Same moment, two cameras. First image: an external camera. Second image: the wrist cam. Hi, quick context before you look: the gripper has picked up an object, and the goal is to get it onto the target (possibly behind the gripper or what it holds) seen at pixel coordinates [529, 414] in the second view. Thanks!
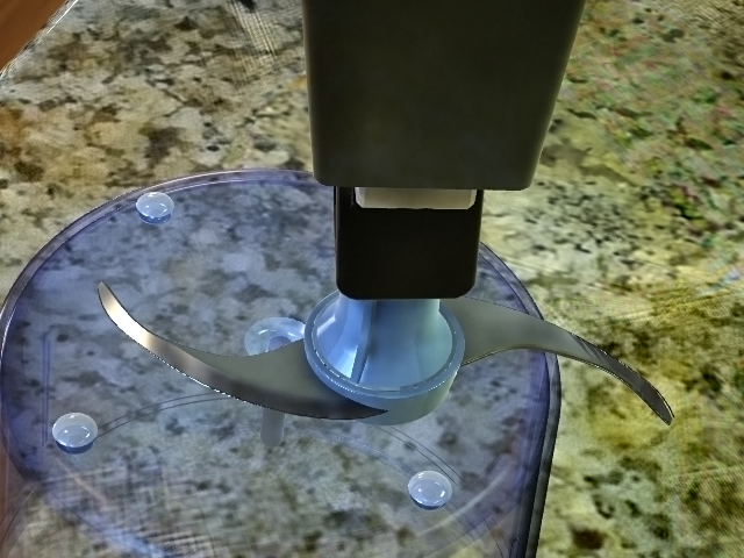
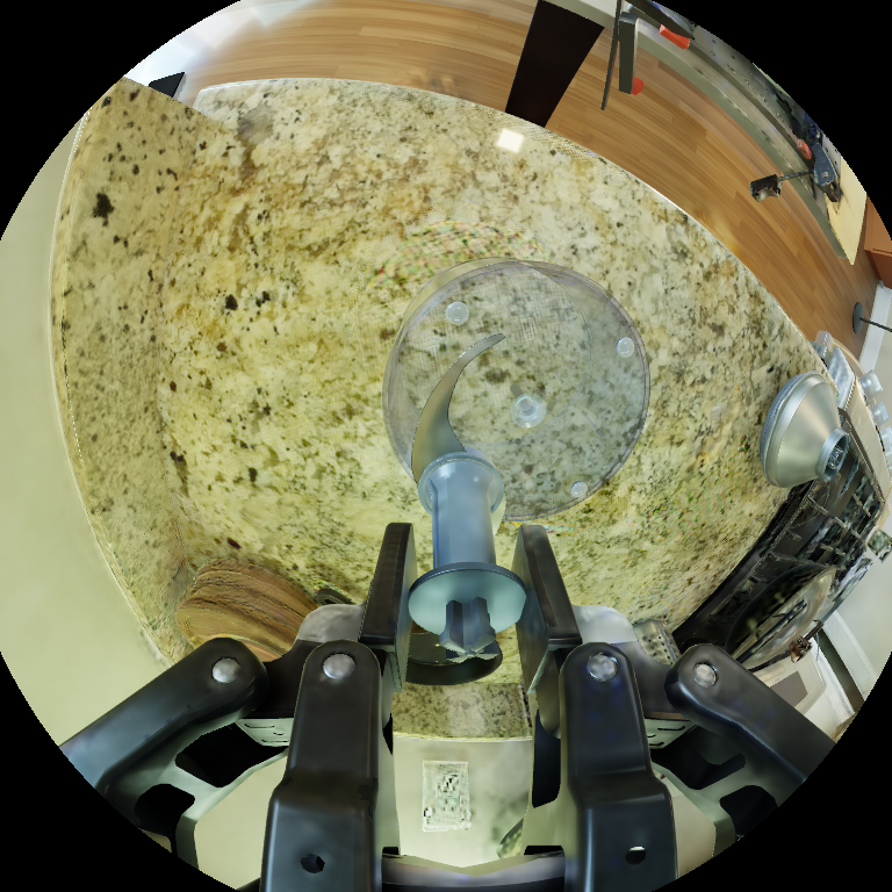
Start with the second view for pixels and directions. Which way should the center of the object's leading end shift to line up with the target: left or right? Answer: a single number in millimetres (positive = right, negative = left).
32.2
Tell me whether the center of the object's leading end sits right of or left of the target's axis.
Left
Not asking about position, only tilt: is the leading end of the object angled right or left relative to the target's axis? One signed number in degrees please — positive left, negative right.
-1
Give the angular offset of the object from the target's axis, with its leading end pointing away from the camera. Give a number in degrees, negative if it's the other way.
2
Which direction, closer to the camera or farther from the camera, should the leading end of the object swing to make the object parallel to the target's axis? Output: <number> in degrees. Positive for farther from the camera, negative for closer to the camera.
-2
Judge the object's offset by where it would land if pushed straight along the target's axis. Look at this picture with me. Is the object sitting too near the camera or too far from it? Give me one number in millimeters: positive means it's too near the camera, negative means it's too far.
-5.9 mm
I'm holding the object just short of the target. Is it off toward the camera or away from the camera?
It's off away from the camera.
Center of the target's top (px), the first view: (285, 333)
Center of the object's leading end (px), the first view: (379, 373)
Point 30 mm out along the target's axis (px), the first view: (297, 221)
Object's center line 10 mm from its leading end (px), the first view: (384, 334)
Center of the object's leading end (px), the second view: (460, 478)
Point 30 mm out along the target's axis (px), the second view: (551, 451)
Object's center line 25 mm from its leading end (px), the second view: (462, 521)
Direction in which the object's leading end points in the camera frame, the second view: [0.01, -0.44, 0.90]
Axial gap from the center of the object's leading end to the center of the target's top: 19.2 mm
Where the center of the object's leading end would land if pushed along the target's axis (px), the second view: (457, 452)
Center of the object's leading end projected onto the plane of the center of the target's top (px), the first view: (368, 443)
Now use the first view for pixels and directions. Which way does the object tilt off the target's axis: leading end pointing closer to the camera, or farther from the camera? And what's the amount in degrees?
1° farther
